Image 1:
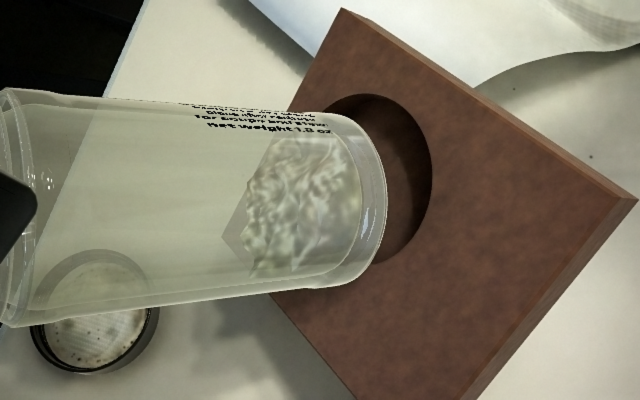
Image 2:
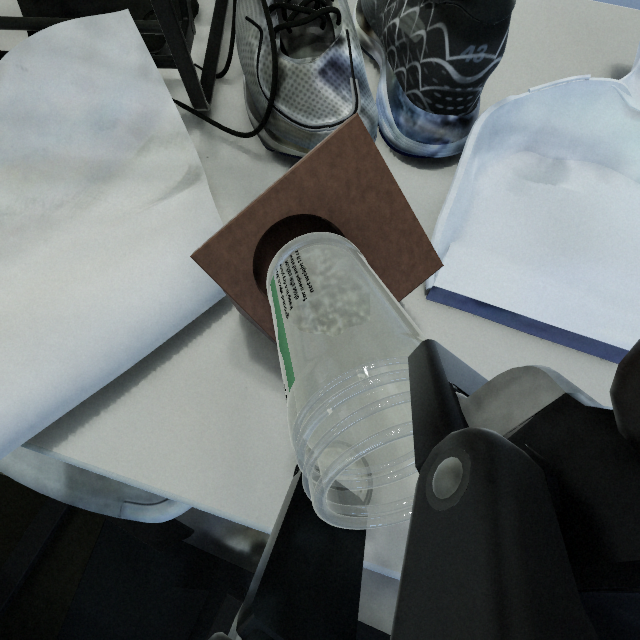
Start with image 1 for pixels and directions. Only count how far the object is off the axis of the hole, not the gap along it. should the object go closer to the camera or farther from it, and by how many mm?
closer to the camera, 3.1 mm
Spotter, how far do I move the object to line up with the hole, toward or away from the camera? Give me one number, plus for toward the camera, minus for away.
+3.1 mm
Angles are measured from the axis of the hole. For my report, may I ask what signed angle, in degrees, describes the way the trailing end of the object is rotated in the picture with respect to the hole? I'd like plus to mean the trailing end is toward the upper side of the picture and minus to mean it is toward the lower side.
-4°
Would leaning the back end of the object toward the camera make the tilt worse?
No
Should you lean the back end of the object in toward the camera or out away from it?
toward
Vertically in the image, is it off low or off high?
Low
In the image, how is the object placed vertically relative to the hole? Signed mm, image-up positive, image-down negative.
-6.1 mm
